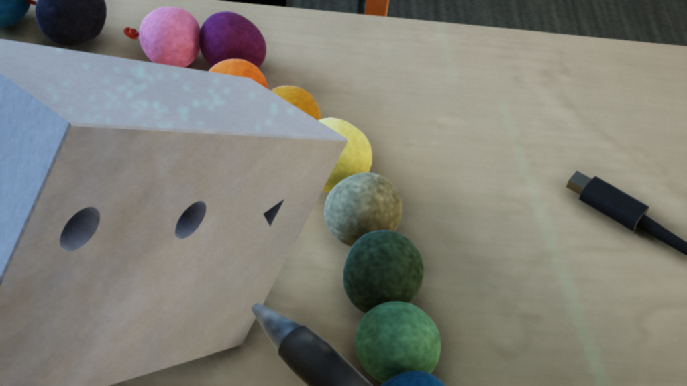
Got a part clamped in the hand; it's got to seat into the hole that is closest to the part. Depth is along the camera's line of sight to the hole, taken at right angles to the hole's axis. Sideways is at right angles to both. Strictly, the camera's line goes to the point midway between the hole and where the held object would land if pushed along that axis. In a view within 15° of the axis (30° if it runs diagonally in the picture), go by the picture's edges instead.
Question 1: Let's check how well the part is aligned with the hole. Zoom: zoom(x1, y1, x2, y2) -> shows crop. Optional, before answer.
zoom(60, 86, 360, 386)
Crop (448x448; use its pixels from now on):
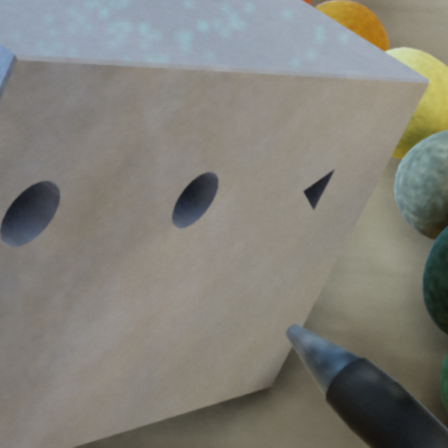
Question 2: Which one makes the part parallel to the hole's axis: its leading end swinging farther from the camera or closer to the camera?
closer
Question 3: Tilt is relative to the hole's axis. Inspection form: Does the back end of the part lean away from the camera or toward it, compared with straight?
The back end leans 5° toward the camera.
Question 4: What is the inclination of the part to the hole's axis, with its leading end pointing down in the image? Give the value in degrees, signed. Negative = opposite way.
-5
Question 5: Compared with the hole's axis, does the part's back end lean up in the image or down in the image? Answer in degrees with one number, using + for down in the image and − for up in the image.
+5
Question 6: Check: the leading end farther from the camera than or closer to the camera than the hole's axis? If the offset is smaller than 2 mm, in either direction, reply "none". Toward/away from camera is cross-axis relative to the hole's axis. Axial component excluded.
closer
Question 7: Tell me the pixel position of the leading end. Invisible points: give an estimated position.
[290, 329]
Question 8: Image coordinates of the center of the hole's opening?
[195, 200]
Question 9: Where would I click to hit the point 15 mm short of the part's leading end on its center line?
[355, 388]
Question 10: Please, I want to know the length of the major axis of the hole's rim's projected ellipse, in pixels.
66
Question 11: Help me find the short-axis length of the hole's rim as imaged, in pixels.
30
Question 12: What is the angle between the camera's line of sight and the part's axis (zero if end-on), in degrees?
64
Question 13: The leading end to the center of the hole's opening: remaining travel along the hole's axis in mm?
30 mm
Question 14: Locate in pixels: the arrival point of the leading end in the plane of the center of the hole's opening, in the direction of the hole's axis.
[155, 229]
